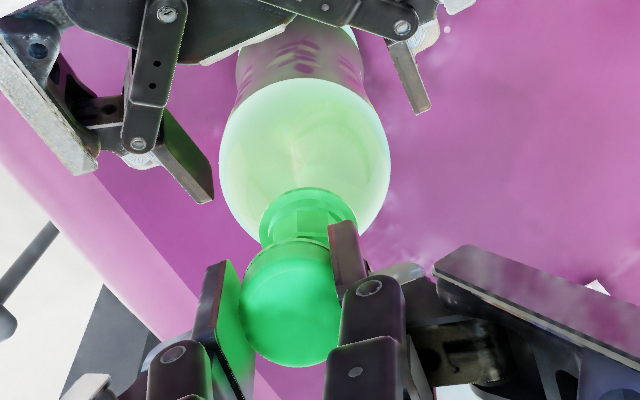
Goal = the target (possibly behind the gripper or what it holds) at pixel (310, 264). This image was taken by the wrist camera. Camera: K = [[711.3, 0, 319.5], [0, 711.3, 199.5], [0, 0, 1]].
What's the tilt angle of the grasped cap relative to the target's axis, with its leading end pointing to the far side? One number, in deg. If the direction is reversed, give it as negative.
14
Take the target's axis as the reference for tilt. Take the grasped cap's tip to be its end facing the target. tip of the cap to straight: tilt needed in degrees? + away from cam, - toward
-14°
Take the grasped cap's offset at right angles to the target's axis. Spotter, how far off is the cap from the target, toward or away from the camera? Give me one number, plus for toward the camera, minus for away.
+9 mm
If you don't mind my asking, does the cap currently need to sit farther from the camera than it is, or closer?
farther
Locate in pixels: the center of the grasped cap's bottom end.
(297, 290)
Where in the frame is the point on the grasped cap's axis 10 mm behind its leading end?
(297, 306)
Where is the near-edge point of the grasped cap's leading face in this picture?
(295, 237)
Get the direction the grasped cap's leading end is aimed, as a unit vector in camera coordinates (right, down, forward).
[-0.03, -0.26, 0.96]
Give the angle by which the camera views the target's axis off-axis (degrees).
35
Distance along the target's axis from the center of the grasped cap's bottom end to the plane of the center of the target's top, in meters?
0.025 m
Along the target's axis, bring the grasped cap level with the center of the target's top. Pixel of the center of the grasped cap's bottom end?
(296, 240)
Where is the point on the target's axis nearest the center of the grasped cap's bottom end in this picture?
(312, 316)
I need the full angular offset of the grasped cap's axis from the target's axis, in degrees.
14
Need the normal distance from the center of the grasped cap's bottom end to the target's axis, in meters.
0.010
